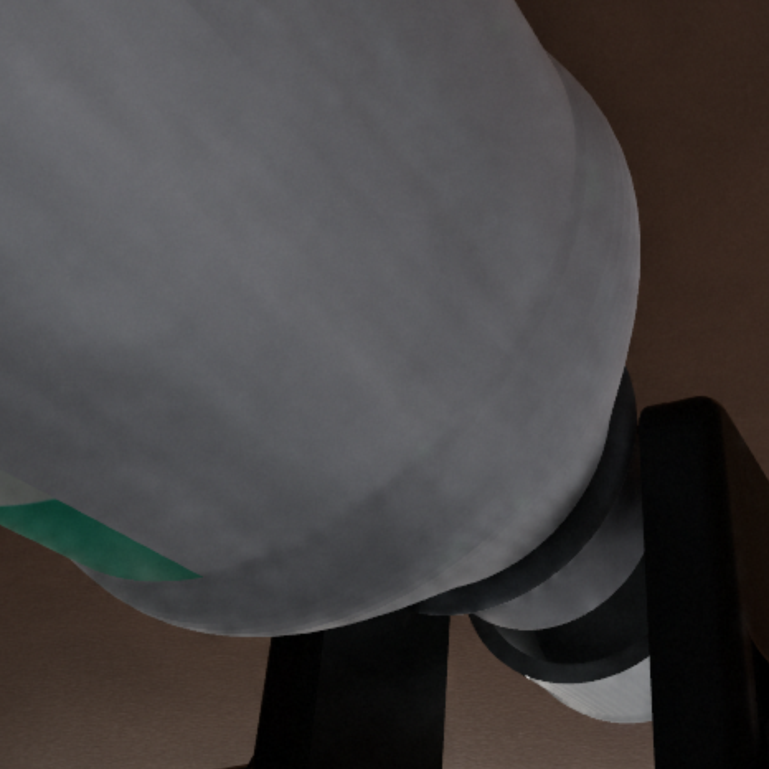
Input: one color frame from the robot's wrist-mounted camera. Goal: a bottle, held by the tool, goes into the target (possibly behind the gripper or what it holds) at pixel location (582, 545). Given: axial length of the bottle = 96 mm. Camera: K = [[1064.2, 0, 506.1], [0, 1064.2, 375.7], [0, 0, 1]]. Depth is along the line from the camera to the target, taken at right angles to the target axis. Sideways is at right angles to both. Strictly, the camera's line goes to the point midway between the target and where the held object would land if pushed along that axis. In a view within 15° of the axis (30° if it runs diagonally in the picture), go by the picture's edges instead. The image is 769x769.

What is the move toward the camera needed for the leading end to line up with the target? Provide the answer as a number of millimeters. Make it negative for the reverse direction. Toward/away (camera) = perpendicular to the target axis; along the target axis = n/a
-2.0
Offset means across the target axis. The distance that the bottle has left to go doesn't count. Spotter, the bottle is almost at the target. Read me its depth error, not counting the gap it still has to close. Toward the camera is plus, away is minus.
+2.0 mm
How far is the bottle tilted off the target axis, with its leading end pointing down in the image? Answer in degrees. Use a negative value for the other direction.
0
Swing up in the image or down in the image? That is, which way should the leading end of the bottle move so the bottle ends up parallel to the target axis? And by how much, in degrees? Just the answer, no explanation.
0°
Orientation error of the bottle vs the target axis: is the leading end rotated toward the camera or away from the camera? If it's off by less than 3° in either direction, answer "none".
none
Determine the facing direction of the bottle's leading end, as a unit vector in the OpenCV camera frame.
[0.46, 0.50, 0.73]
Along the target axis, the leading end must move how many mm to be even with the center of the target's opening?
11.2 mm
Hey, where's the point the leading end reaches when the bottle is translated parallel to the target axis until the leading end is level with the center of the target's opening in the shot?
(593, 556)
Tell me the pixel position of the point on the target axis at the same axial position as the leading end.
(535, 502)
